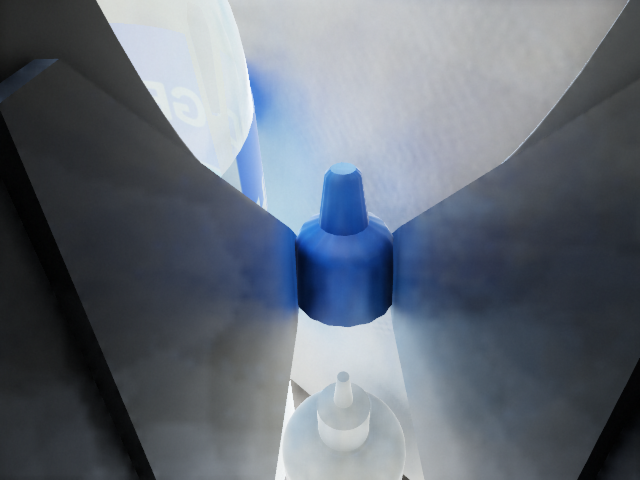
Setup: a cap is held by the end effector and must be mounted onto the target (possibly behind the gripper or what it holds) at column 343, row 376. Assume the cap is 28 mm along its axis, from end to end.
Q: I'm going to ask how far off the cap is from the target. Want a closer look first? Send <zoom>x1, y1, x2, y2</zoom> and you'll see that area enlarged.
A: <zoom>170, 120, 460, 410</zoom>
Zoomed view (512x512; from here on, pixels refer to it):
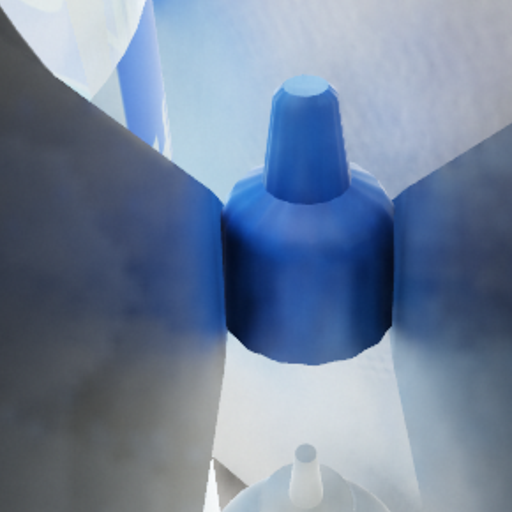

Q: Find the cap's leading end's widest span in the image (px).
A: 176 px

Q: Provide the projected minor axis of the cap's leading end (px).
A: 115 px

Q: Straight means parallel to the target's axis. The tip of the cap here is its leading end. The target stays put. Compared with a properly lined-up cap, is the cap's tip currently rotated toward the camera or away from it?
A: The tip is rotated 9.2° toward the camera.

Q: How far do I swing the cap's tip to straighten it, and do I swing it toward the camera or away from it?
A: 9.2°, away from the camera

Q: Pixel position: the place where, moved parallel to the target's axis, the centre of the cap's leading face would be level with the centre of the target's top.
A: x=308, y=451

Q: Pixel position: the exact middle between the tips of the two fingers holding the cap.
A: x=298, y=238

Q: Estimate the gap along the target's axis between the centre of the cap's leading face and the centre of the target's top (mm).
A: 32 mm

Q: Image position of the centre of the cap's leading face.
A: x=308, y=303

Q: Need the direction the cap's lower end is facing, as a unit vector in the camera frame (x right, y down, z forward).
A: [0.04, 0.81, 0.58]

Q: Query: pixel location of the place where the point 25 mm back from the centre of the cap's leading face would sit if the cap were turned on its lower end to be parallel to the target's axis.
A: x=308, y=135

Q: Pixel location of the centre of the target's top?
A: x=305, y=453

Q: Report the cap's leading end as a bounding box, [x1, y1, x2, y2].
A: [220, 249, 396, 365]

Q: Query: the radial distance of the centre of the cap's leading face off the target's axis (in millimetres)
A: 0 mm
